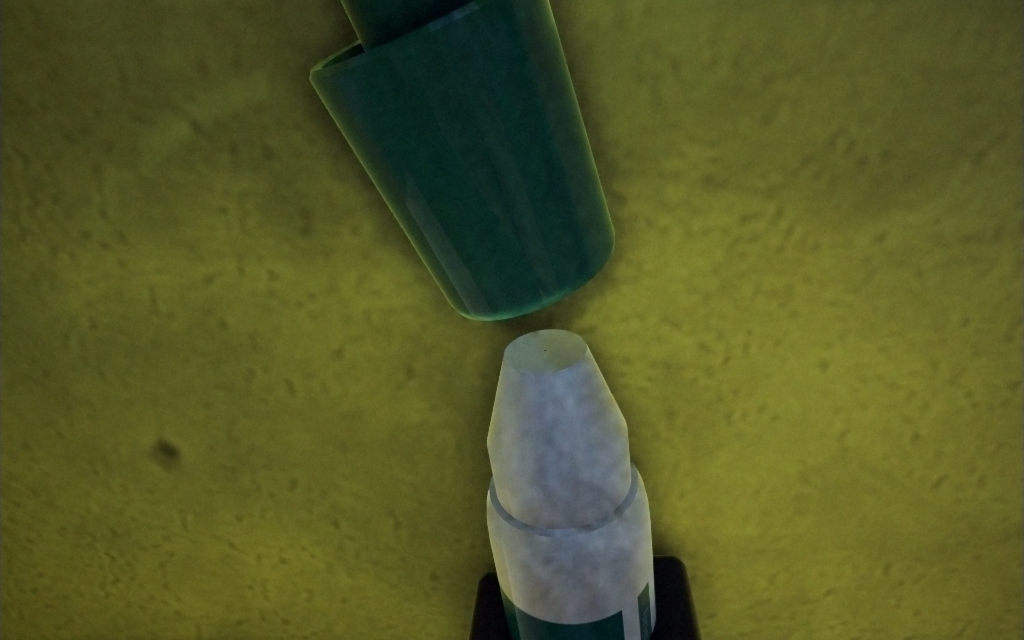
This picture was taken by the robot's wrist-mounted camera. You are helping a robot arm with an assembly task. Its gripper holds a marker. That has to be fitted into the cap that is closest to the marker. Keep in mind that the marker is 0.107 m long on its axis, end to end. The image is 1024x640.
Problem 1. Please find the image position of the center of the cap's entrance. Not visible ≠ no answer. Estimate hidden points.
[532, 269]
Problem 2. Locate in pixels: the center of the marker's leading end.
[545, 350]
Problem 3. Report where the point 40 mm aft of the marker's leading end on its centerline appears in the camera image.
[583, 627]
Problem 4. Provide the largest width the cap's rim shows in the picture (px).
163 px
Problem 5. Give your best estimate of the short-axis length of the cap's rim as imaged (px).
67 px
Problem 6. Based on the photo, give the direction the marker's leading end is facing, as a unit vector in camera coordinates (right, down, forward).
[-0.14, -0.87, -0.48]
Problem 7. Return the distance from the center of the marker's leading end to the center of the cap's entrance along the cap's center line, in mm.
8 mm
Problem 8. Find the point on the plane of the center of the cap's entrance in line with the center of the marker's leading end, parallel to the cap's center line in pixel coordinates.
[512, 279]
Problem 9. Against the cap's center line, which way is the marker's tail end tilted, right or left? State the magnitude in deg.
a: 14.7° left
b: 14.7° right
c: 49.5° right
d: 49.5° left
a
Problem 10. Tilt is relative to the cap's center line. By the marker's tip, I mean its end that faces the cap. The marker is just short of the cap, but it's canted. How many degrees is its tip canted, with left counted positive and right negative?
-14.7°
